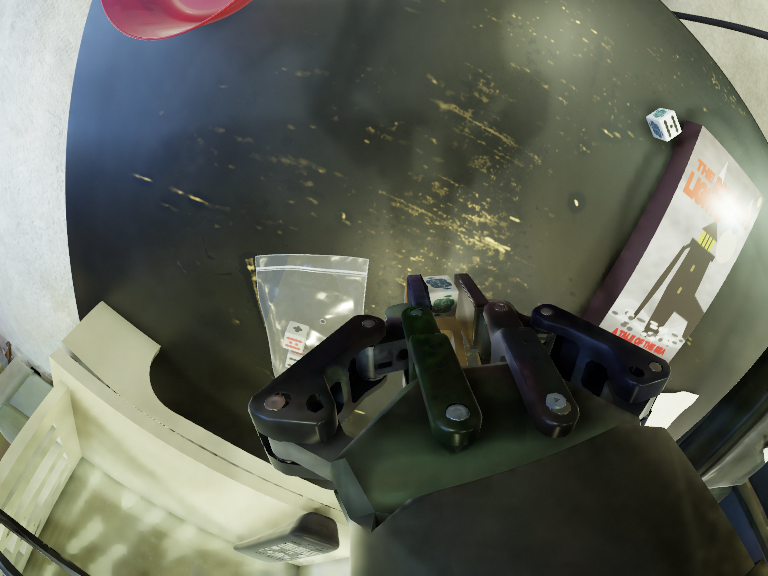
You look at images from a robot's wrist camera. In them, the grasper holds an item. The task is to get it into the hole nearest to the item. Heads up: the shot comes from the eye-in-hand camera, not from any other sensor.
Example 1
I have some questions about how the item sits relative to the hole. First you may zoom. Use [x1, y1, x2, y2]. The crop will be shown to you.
[380, 280, 510, 410]
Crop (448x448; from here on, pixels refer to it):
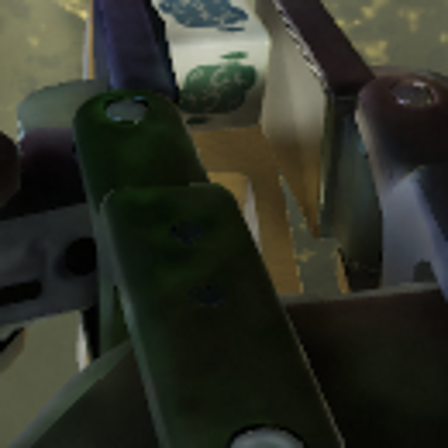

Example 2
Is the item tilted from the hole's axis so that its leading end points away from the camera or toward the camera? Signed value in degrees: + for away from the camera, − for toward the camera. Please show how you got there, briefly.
If it were straight, the item would be seen about 55° from end-on
It's seen about 56° from end-on
Its tail end leans 56 - 55 = 1° away from the camera, so its leading end points toward the camera
=> -1

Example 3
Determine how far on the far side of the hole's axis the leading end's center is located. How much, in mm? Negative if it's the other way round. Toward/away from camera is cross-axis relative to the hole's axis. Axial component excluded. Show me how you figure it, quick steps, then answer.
Leading end at (192, 103), hole at (190, 212)
Gap along the axis ≈ 17.2 mm
Pushed straight in, it lands at (180, 193)
Its miss has a component of 17.7 px away from the camera
Scale that way ≈ 4.11 px/mm
Offset = 17.7 / 4.11 = 4.3 mm
=> 4.3

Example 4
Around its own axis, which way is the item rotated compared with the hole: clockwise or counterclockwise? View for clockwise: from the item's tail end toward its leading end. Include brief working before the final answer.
Across its leading end, its midline runs from (140, 108) to (243, 98)
Matched to the hole, that would run from (138, 100) to (246, 105)
So it's rolled about 13° counterclockwise
=> Counterclockwise

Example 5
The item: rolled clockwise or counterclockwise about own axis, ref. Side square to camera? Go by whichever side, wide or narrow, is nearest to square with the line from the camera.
Counterclockwise

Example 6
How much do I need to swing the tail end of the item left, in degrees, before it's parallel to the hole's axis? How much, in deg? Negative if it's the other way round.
0

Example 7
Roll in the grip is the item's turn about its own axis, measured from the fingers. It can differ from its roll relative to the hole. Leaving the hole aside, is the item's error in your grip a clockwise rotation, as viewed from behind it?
No

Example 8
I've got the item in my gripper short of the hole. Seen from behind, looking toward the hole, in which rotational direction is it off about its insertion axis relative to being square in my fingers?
Counter-clockwise

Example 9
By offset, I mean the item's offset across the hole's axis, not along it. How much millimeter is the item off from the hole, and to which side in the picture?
2.0 mm to the left

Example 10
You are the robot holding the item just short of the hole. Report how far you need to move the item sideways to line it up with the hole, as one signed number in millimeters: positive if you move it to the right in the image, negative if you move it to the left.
+2.0 mm
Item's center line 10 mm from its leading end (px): (200, 46)
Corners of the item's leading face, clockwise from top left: (126, 77), (226, 69), (261, 130), (155, 140)
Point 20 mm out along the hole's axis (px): (206, 106)
